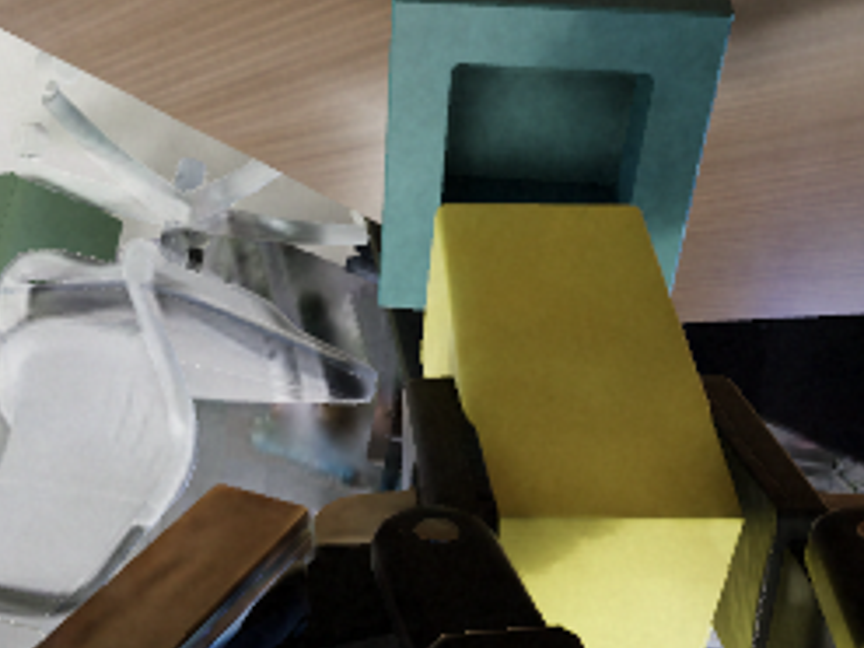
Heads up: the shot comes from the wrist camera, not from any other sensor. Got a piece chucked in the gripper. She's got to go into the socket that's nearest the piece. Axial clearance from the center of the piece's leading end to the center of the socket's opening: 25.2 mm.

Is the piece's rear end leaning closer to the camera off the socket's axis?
No

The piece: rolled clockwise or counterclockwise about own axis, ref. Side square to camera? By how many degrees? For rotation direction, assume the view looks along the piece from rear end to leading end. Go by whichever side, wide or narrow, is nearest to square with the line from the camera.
17.0° clockwise

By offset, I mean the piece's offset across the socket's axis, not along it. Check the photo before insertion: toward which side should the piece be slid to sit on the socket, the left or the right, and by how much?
The right, 2.8 mm

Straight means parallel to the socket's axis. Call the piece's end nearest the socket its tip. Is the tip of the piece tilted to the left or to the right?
The tip is tilted to the left.

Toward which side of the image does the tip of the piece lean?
Left

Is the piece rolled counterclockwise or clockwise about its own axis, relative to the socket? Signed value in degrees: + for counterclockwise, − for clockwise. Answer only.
-1.2

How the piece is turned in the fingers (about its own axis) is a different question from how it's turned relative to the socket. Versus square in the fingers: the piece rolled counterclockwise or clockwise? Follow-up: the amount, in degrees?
0.8° clockwise

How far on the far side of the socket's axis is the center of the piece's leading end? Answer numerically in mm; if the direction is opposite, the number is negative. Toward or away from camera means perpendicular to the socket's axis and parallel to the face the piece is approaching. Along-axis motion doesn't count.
6.8

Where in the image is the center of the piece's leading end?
(525,284)

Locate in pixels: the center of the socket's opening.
(541,155)

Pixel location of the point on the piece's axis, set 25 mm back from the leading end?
(551,400)

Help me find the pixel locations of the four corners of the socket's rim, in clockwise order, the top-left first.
(451,62), (656,73), (623,241), (438,229)

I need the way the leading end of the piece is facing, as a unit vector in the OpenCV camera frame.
[0.00, -0.65, 0.76]

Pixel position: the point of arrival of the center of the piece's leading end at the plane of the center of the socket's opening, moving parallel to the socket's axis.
(524,192)

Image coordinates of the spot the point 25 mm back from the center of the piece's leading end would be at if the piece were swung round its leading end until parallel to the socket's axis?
(528,397)

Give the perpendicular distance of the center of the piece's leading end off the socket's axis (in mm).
7.3

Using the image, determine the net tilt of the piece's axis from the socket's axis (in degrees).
7.5
